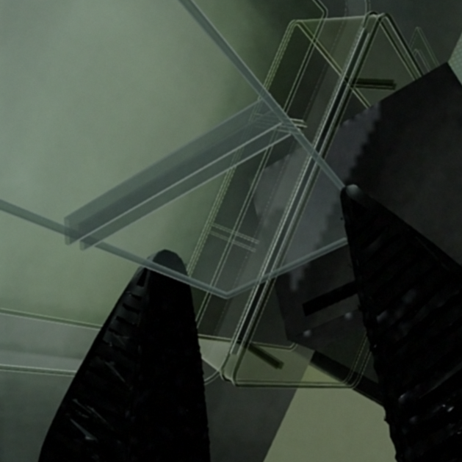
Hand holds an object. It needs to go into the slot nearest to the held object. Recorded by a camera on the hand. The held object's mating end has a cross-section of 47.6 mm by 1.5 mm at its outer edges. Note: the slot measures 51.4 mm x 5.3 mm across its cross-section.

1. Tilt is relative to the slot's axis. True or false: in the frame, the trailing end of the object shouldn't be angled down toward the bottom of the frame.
True

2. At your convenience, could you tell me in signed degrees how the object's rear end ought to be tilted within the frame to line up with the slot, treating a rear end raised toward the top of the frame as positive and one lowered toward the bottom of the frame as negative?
+3.0°

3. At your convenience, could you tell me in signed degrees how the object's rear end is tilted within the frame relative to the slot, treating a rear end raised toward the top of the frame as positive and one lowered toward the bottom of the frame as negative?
-3.0°

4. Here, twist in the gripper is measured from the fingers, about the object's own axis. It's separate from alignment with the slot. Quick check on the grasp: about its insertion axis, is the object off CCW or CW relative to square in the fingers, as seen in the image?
CCW

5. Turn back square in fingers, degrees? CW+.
+8.8°

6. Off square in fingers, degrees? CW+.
-8.8°

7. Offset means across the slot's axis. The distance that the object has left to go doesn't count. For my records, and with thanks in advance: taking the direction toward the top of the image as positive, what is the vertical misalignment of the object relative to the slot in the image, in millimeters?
-9.5 mm

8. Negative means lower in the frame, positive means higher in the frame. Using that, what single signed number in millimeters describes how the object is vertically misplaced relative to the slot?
-9.5 mm

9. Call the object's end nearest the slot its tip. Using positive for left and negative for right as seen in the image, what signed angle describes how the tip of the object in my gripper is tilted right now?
3.0°

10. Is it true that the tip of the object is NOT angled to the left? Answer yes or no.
no
